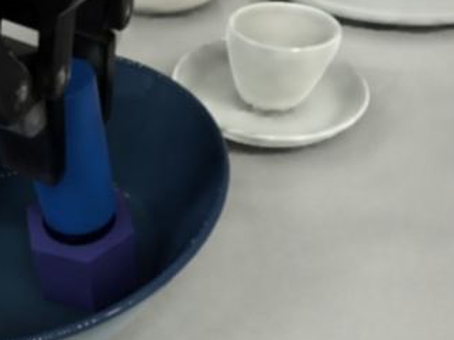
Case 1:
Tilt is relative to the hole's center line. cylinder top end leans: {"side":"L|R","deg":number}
{"side":"L","deg":4}
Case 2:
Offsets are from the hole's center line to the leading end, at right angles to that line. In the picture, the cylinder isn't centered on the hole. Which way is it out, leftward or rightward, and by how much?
Rightward, 1 mm
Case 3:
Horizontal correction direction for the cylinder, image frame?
left
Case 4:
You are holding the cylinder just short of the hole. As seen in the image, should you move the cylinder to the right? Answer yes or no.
No
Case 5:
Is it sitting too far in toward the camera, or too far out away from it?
Too far out away from it
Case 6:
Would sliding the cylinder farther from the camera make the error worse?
Yes
